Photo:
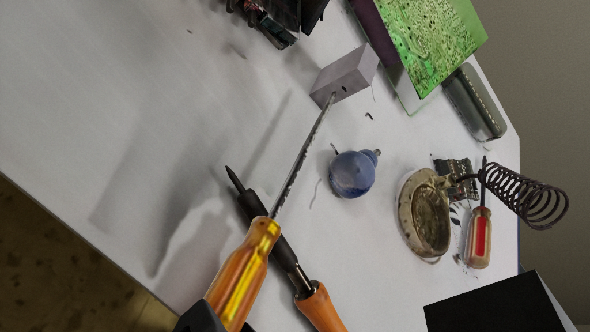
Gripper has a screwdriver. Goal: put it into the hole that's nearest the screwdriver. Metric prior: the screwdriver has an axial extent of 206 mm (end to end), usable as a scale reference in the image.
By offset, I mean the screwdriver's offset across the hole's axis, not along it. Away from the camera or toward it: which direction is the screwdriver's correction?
Away from the camera.
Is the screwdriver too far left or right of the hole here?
left
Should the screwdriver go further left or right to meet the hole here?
right
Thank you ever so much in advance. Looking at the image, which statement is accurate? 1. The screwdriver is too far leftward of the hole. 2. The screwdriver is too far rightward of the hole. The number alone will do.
1
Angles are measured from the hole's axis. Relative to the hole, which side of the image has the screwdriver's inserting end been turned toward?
Right
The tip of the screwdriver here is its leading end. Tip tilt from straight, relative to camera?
2° toward the camera.
